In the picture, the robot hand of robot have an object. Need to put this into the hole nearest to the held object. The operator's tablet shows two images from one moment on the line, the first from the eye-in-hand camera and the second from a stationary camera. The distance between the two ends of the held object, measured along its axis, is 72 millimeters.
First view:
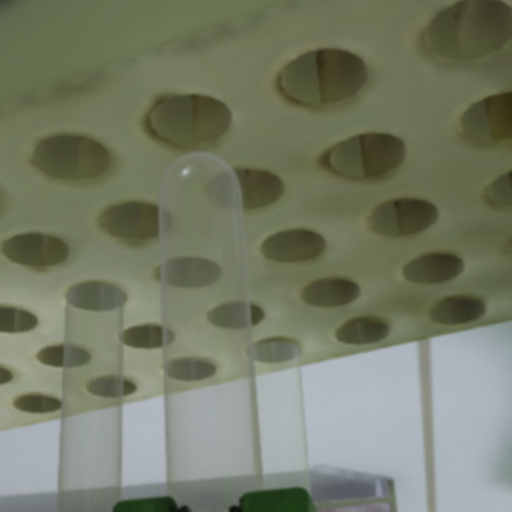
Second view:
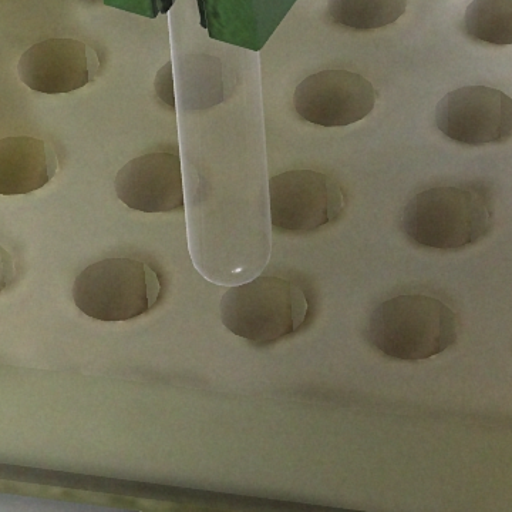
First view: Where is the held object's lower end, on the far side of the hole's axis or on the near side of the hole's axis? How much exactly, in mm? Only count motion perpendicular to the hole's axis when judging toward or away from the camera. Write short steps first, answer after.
The first view: leading end at [197, 158], hole at [191, 119]
The second view: leading end at [232, 274], hole at [262, 308]
Let g be the gap along the axis, d the offset away from the first view's camera, and s the offset to the right in the first view
s ≈ 0.7 mm
In the first view it looks 5.3 mm out along the axis: 0.8 g + 0.6 d = 5.3
In the second view it looks -3.8 mm across the axis (right is positive): 0.66 d - 0.75 s = -3.8
Solving: g = 10.3 mm, d = -5.0 mm
So: 5.0 mm to the near side
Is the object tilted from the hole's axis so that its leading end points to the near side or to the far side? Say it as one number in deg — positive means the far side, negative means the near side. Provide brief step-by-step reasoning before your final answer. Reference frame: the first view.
If it were straight, the object would be seen about 56° from end-on
It's seen about 57° from end-on
Its tail end leans 57 - 56 = 1° to the far side, so its leading end points to the near side
So: -1
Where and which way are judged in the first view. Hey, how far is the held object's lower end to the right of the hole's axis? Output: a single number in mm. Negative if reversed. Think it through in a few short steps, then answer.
Leading end at [197, 158], hole at [191, 119]
Gap along the axis ≈ 10.2 mm
Pushed straight in, it lands at [196, 99]
Its miss has a component of 5.0 px right
Scale that way ≈ 6.84 px/mm
Offset = 5.0 / 6.84 = 0.7 mm
So: 0.7
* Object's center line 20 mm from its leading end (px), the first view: [204, 287]
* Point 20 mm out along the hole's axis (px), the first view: [194, 236]
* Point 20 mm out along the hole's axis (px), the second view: [255, 205]
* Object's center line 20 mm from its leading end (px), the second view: [224, 165]
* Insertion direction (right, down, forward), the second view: [0.05, 0.72, 0.70]
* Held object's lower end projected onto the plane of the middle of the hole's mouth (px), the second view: [236, 326]
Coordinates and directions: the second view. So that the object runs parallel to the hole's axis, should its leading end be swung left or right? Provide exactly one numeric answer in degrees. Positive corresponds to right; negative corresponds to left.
0
